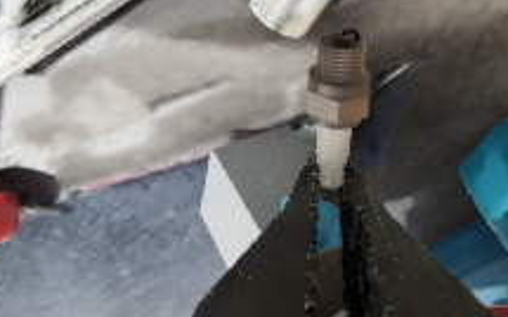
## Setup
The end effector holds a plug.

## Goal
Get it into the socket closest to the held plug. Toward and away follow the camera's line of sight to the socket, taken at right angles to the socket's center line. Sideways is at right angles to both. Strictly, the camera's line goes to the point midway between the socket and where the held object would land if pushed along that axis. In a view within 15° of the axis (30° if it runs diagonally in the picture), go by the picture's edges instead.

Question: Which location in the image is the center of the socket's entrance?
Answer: [311, 221]

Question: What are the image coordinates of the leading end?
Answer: [328, 196]

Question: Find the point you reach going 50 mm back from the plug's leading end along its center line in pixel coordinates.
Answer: [340, 63]

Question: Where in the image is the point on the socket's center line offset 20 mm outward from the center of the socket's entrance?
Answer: [325, 189]

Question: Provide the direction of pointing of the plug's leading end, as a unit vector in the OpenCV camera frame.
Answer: [-0.05, 0.92, 0.39]

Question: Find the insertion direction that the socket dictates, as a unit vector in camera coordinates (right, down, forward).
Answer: [-0.23, 0.78, 0.58]

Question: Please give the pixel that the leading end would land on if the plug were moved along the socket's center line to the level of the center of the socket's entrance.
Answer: [312, 233]

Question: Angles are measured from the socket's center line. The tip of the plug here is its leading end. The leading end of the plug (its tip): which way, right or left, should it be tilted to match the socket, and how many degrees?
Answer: Left, 14.5°

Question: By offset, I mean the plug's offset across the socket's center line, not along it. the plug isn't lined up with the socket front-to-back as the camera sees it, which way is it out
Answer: forward, toward the camera

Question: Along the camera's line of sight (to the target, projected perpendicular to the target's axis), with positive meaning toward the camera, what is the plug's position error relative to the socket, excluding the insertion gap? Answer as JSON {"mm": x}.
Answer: {"mm": 4.3}

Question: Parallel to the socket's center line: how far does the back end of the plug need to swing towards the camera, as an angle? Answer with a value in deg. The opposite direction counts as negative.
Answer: 9.0

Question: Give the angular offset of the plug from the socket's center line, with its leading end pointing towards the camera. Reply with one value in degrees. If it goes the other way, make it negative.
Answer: 9.0
